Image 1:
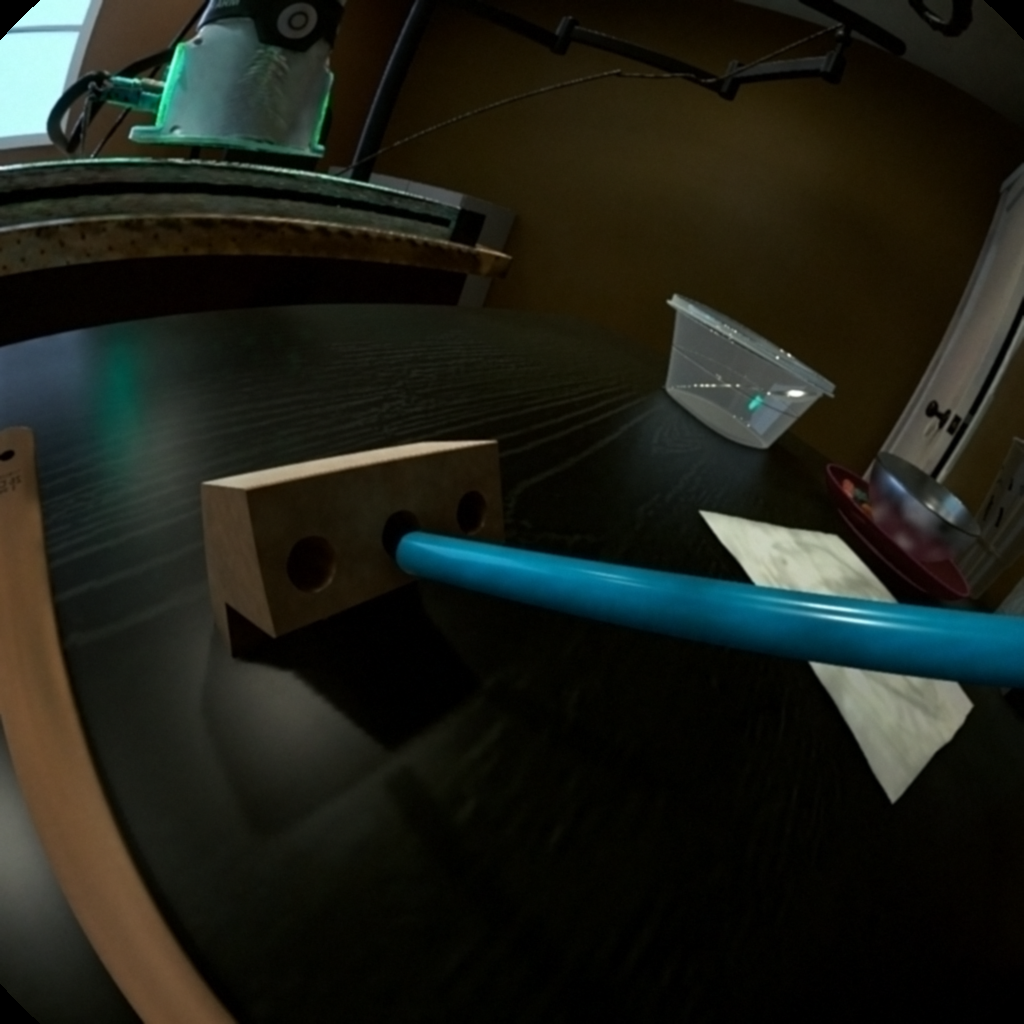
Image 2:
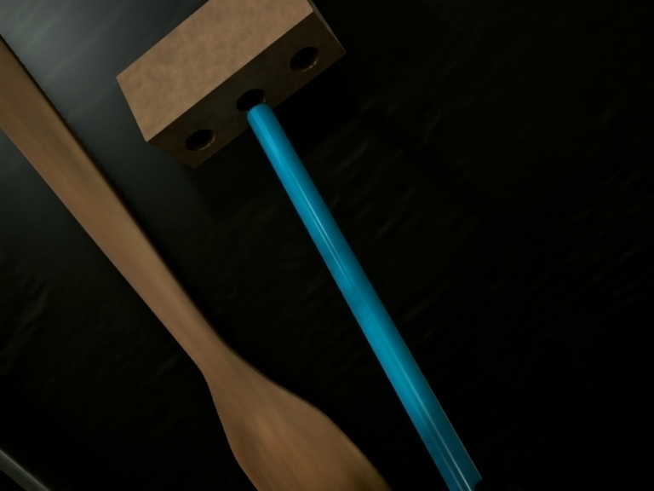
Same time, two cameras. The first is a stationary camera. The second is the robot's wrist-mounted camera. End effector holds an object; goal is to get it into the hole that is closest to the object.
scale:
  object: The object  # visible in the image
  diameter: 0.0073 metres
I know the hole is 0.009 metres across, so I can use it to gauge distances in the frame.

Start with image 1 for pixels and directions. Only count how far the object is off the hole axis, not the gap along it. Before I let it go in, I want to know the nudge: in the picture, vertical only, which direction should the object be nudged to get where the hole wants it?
Up
